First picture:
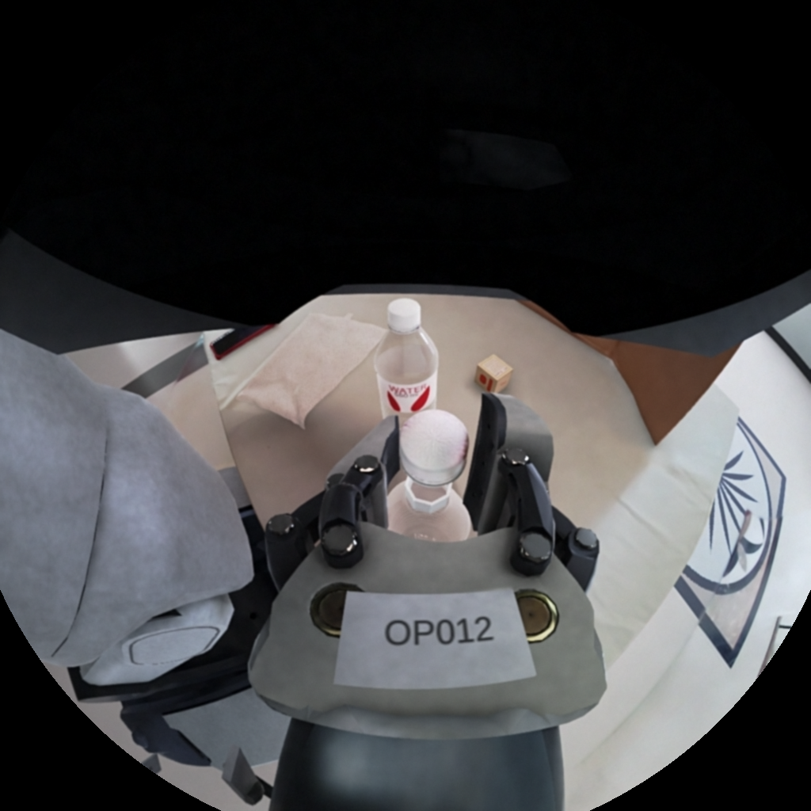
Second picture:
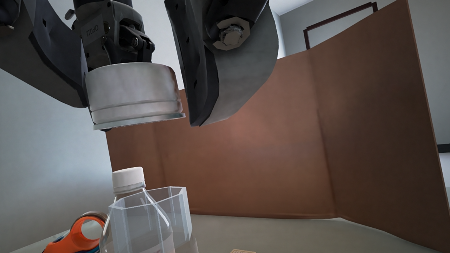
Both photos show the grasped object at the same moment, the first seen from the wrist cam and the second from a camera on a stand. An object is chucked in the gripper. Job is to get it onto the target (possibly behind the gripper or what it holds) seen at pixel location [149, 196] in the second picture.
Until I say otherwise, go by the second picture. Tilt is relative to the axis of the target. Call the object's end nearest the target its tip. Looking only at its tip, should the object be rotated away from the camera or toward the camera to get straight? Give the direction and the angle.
Toward the camera, 5.0°

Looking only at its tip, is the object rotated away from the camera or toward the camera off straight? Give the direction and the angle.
Away from the camera, 5.0°

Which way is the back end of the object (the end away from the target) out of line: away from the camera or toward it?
Toward it

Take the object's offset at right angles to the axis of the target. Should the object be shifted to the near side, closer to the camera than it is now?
Yes

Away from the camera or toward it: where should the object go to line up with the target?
Toward it

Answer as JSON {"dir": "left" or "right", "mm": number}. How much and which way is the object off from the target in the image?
{"dir": "right", "mm": 1.1}

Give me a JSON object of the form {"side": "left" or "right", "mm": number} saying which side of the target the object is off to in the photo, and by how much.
{"side": "right", "mm": 1.1}
